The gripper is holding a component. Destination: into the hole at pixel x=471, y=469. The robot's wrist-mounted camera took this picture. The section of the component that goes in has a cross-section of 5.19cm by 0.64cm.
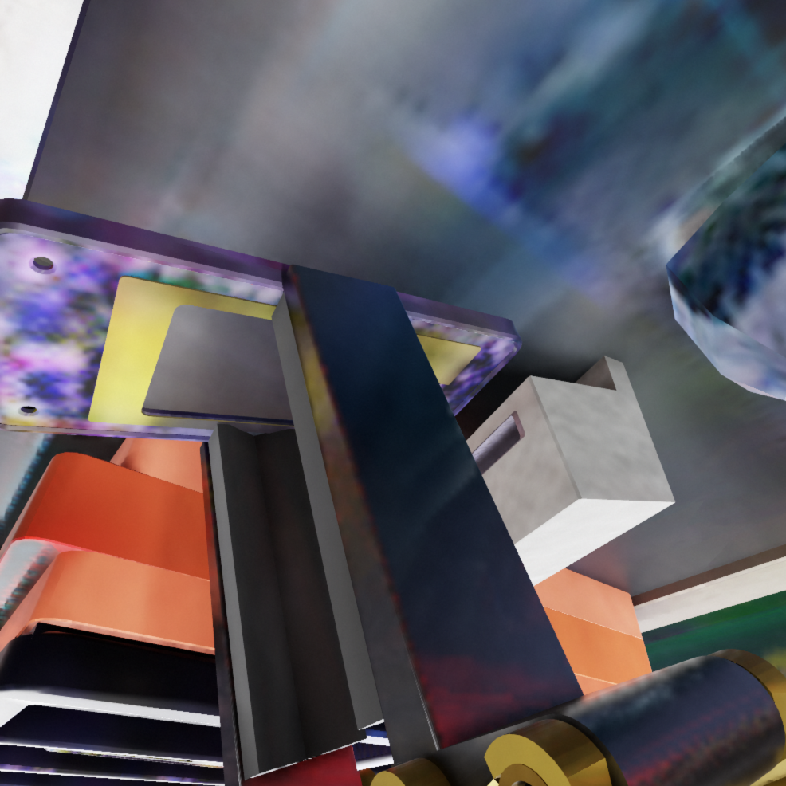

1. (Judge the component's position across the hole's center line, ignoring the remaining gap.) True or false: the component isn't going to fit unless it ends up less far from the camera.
False
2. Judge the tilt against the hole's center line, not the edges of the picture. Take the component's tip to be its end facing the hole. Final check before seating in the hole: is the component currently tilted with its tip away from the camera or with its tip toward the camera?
It is tilted with its tip 5° away from the camera.
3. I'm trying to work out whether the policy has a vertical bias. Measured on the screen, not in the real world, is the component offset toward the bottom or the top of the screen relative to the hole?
Top
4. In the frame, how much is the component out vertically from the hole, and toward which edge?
22.4 mm, toward the top edge
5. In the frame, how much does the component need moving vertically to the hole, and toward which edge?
22.4 mm, toward the bottom edge
